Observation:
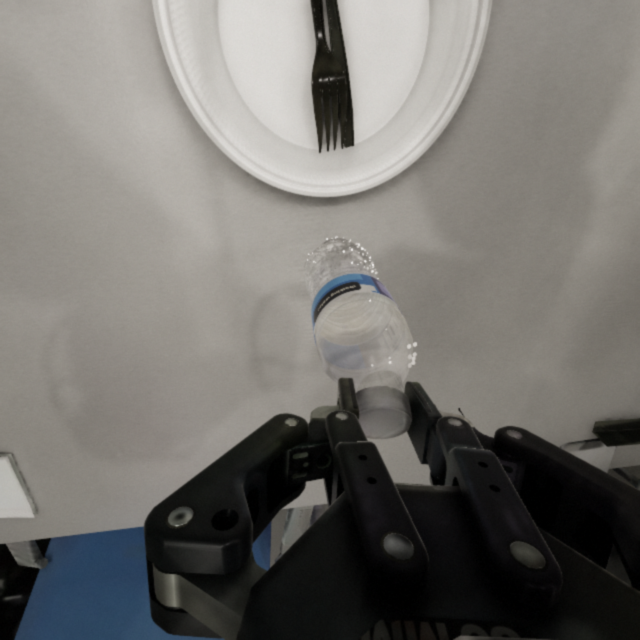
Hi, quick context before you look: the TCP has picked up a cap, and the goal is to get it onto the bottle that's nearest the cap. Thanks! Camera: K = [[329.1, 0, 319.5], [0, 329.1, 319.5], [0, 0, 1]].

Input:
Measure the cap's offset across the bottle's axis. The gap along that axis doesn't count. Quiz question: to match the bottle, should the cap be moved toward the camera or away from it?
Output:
Away from it
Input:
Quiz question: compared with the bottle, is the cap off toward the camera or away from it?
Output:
Toward it
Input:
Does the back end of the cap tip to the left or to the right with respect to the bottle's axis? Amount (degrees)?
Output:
11.3° left
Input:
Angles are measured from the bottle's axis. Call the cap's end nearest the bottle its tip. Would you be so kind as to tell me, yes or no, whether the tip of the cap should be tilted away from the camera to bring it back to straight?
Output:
Yes
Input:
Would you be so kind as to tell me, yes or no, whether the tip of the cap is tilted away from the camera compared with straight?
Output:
No
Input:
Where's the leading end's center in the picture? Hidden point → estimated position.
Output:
[378, 402]
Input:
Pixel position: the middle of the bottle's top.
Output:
[384, 400]
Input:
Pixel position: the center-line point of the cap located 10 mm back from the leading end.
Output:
[380, 421]
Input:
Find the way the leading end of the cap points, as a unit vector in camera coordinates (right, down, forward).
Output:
[0.04, -0.68, 0.73]
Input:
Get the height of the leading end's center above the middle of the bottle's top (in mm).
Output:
5.3
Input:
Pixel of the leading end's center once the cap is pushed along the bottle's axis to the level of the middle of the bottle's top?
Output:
[375, 395]
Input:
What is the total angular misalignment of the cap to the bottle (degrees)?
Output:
15.0
